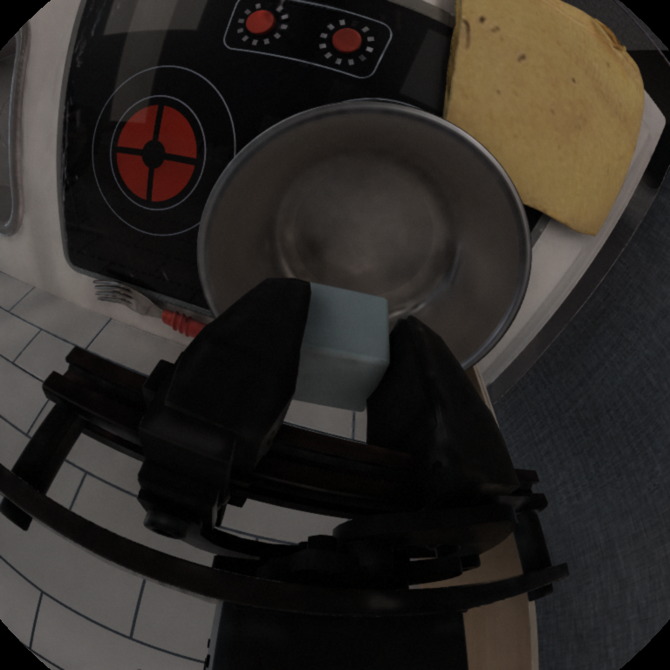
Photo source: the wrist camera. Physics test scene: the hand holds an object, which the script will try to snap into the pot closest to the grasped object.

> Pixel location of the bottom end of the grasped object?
(339, 318)
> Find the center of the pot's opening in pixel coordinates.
(366, 289)
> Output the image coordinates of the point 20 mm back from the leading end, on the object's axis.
(332, 370)
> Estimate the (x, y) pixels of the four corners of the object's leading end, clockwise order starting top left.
(304, 278), (389, 296), (367, 351), (296, 337)
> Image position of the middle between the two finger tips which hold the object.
(341, 331)
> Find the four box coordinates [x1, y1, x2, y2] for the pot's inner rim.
[205, 113, 523, 396]
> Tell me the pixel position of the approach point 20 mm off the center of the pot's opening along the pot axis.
(367, 327)
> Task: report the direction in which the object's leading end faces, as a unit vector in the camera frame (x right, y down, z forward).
[0.10, -0.72, 0.69]
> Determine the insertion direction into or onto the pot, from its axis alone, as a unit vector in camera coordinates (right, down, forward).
[0.07, -0.64, 0.77]
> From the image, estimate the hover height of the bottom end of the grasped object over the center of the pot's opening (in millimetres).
12.7 mm
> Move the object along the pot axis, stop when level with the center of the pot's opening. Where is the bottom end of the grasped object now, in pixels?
(341, 295)
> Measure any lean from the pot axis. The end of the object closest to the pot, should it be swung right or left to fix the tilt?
It should be swung left.
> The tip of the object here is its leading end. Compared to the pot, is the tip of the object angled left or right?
Right.
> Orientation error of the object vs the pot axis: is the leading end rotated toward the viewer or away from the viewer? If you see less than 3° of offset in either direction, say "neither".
toward
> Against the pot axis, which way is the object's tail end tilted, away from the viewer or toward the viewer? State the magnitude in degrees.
away, 6°
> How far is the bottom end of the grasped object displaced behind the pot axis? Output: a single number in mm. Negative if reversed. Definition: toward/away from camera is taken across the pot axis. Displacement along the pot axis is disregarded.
2.8
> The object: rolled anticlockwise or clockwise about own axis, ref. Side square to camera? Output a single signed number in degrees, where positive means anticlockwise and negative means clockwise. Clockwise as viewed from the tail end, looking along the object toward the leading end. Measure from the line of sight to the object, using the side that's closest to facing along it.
-5
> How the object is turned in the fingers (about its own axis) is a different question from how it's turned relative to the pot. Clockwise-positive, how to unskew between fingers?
+10°
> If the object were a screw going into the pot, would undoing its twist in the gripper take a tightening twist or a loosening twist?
It would take a tightening twist of 10 degrees.
